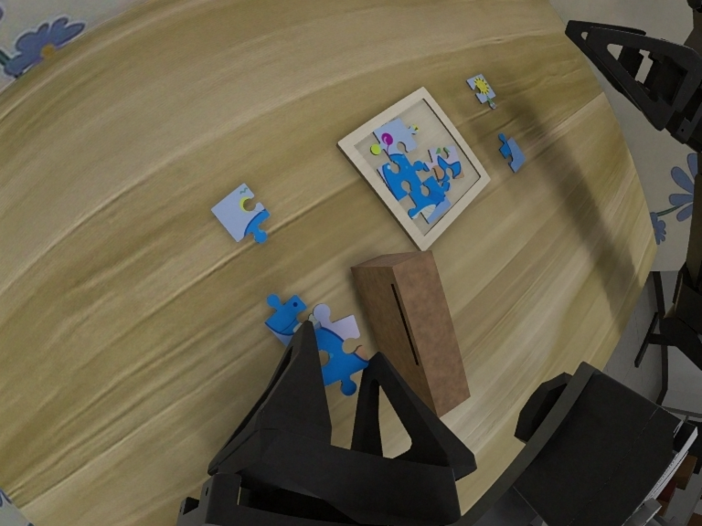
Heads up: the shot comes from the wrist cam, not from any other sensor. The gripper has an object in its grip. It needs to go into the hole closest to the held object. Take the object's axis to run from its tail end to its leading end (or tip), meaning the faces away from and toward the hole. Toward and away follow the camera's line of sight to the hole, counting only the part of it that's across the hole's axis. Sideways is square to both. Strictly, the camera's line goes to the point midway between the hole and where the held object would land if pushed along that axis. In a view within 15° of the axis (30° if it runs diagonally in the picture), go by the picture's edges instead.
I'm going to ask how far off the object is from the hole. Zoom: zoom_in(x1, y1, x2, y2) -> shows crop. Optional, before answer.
zoom_in(300, 200, 490, 390)
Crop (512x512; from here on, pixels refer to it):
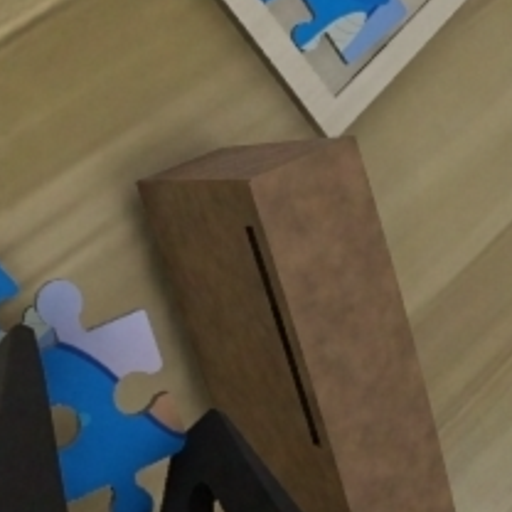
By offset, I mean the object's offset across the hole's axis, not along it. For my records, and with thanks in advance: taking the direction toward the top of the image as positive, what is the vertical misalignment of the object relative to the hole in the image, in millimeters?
+4.1 mm
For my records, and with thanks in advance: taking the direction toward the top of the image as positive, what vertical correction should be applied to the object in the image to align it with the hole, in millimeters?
-4.1 mm
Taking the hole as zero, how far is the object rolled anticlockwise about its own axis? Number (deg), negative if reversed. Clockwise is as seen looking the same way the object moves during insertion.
0
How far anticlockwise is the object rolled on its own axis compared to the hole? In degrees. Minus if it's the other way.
0
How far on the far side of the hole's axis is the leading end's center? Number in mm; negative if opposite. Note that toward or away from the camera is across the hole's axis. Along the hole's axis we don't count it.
-10.2
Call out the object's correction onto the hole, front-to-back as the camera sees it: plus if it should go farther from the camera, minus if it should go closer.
+10.2 mm
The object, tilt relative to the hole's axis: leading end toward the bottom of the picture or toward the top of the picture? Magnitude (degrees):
1 degree down
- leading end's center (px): (165, 378)
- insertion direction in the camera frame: [0.88, -0.34, 0.34]
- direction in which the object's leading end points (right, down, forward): [0.88, -0.32, 0.35]
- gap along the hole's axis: 30.9 mm
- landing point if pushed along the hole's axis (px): (294, 315)
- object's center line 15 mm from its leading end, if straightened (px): (96, 410)
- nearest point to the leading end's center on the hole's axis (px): (161, 402)
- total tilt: 1 degree
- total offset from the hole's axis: 11.0 mm
